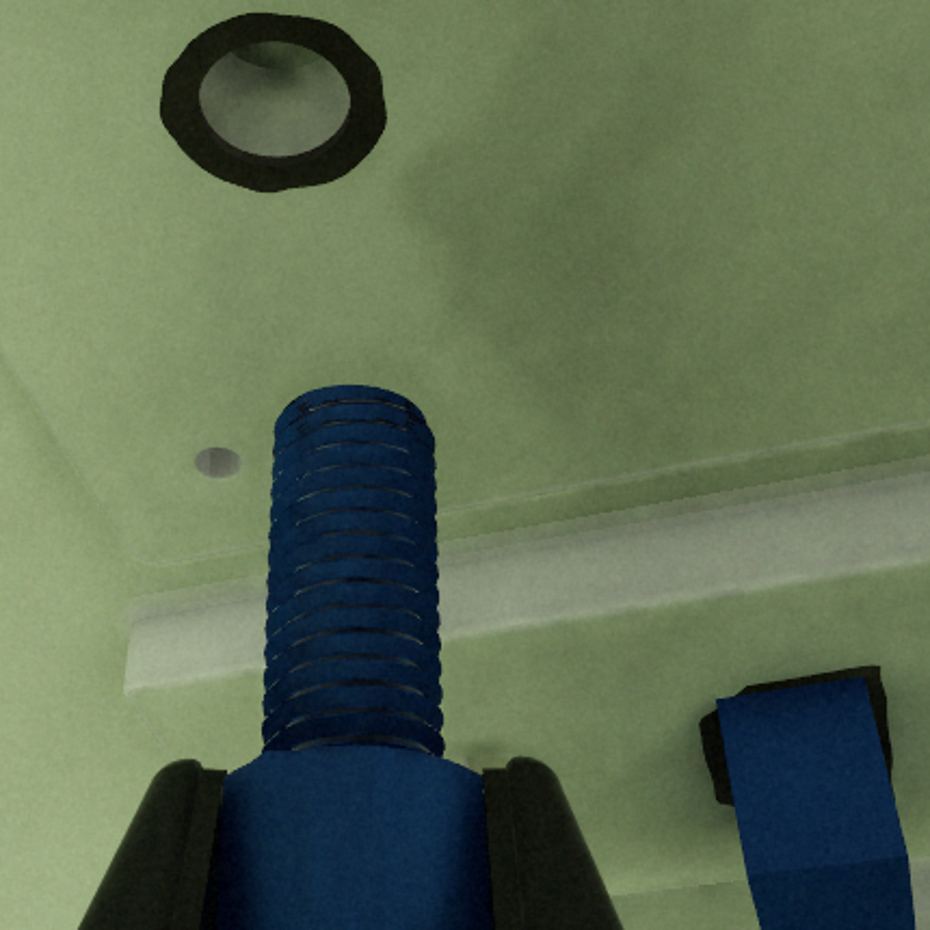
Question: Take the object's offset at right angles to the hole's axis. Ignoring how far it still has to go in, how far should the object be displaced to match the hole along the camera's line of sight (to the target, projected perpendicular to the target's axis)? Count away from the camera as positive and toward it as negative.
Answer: -5.6 mm
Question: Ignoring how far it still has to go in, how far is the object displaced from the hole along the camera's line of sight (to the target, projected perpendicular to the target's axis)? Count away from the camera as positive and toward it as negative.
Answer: +5.6 mm
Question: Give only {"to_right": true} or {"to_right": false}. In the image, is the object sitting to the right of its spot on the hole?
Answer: {"to_right": true}
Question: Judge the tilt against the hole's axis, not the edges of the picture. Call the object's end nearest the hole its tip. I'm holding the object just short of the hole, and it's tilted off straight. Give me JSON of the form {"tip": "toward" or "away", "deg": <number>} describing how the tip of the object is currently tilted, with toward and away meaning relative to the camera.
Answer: {"tip": "toward", "deg": 6}
